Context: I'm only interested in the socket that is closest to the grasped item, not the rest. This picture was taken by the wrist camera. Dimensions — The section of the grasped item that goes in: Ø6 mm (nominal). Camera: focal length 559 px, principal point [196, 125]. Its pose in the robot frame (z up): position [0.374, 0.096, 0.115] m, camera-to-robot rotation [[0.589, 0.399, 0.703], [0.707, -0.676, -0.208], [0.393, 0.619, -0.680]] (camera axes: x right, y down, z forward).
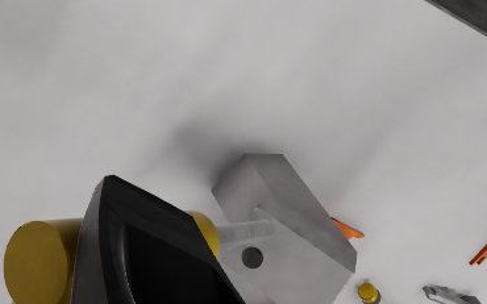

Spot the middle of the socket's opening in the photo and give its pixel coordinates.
[252, 257]

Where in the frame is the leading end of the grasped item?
[273, 228]

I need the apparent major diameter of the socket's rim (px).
23 px

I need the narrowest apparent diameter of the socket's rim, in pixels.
21 px

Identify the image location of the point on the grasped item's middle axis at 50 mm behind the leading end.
[193, 241]

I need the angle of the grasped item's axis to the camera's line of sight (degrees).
23°

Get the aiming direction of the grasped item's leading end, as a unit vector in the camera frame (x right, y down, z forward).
[0.50, 0.10, 0.86]

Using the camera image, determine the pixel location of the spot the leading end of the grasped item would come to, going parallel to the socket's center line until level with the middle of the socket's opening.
[279, 223]

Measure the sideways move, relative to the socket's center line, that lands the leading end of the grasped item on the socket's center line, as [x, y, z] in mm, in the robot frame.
[1.5, -15.1, 2.4]

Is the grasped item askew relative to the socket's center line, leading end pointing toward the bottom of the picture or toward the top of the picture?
down

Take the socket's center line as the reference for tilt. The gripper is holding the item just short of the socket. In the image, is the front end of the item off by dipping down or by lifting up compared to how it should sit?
down

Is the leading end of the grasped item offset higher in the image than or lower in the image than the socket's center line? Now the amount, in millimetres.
higher, 12.2 mm

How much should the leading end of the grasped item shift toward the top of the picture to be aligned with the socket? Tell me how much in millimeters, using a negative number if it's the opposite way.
-12.2

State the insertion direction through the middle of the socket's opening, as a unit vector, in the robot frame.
[0.85, 0.00, -0.52]

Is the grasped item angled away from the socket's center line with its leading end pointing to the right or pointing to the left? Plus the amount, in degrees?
right, 13°

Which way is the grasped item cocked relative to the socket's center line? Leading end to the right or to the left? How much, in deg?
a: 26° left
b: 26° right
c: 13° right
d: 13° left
c

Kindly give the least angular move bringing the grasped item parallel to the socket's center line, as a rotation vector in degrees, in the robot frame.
[-3, 12, -5]
